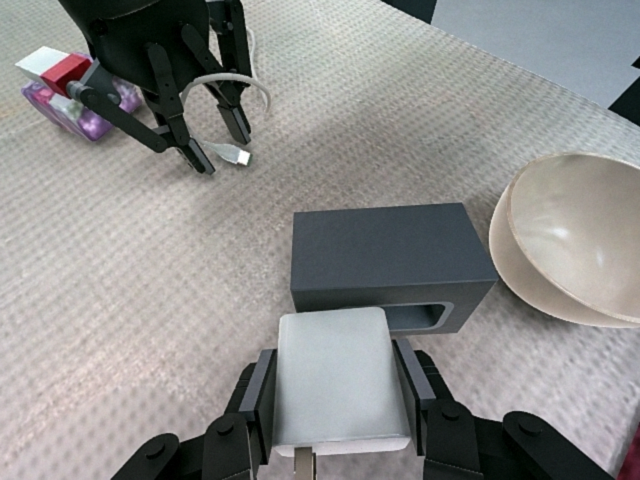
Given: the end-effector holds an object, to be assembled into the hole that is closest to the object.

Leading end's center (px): (332, 323)
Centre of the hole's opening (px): (391, 318)
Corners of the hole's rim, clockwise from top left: (342, 308), (448, 303), (434, 327), (342, 332)
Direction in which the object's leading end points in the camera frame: [-0.04, -0.72, 0.70]
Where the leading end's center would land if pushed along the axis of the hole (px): (332, 315)
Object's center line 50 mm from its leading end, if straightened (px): (339, 447)
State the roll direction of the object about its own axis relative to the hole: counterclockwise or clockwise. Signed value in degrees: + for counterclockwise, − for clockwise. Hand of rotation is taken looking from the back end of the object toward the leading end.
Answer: 1.9
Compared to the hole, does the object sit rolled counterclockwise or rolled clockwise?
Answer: Counterclockwise
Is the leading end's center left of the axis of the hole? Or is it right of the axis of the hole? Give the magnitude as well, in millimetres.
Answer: Left, 30 mm
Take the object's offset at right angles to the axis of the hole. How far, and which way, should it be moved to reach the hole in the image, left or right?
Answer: 30 mm right
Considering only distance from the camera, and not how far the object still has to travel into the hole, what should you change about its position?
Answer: Move it farther from the camera
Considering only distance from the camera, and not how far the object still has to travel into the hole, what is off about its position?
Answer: It is too close to the camera
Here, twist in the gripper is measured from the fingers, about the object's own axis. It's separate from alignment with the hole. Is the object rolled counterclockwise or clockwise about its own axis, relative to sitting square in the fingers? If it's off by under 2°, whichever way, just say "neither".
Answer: neither
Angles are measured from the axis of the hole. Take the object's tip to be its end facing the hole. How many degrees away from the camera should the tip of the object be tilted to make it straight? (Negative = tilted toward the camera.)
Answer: -4.0°
